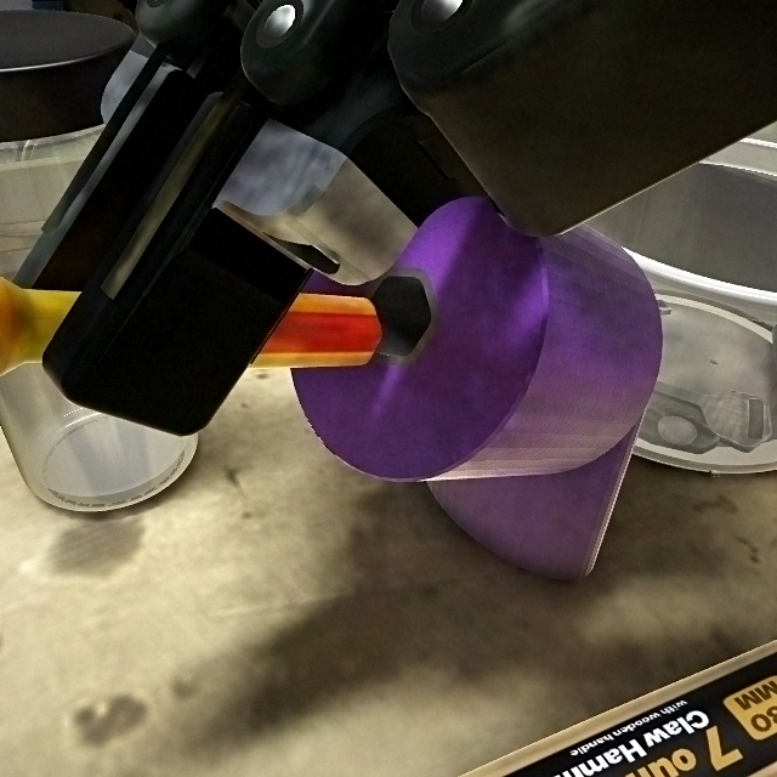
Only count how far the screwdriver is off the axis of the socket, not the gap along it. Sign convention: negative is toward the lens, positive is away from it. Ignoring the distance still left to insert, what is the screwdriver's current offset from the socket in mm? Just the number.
4.1
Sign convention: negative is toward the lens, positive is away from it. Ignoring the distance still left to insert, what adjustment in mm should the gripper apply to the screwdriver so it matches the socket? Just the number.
-4.1
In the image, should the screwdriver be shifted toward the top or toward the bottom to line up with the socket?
Toward the top
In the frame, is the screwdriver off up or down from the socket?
down
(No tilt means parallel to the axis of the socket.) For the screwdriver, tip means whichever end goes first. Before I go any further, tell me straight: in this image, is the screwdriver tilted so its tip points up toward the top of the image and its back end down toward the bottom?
Yes
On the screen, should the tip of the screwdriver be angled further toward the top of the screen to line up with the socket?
No
